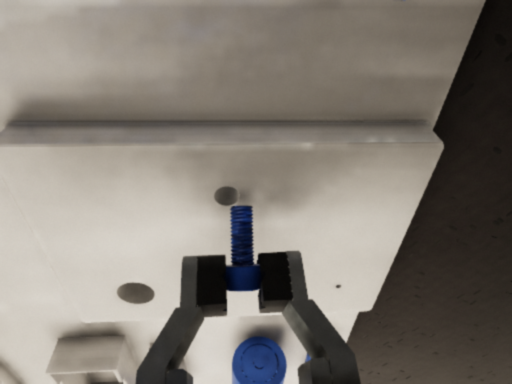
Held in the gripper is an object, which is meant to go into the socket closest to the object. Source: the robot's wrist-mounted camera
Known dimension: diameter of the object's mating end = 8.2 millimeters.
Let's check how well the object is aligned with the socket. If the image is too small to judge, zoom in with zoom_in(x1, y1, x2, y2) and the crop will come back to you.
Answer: zoom_in(170, 150, 330, 310)
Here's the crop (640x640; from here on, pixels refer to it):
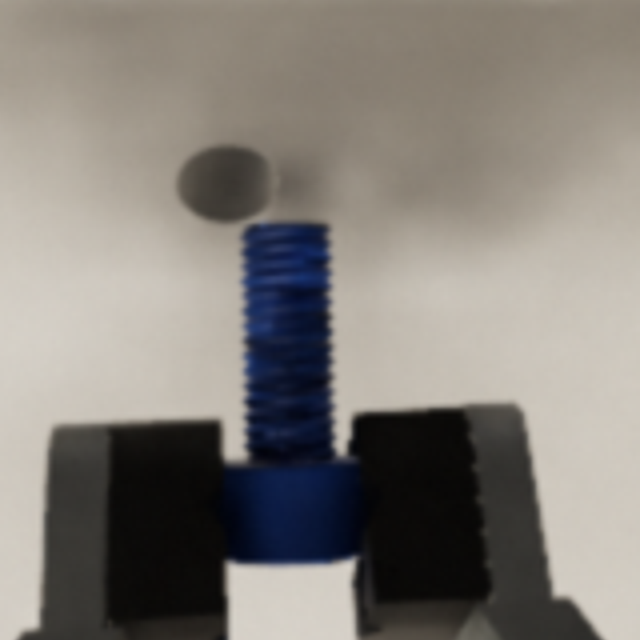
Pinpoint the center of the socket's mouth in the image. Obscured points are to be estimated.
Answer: [227, 185]
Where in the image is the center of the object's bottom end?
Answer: [285, 226]
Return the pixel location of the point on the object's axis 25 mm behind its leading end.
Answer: [291, 515]
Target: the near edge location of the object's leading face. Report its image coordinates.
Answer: [286, 221]
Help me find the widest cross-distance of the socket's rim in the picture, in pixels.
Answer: 97 px
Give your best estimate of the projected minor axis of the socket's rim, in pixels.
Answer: 75 px
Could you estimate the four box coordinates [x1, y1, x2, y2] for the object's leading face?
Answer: [238, 221, 332, 230]
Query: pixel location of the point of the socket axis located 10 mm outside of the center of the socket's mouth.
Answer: [227, 261]
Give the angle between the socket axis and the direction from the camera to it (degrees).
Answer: 40°
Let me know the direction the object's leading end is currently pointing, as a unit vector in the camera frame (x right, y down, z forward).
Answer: [-0.03, -0.99, 0.14]
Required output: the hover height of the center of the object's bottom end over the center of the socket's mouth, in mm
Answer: 6 mm
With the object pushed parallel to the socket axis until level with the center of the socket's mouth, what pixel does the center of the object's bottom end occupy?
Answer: [284, 185]
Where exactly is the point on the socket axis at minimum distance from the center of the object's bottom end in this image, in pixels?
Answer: [227, 226]
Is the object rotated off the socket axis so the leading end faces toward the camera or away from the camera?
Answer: Toward
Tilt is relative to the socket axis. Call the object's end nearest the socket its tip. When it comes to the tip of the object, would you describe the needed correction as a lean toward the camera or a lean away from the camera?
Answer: Away
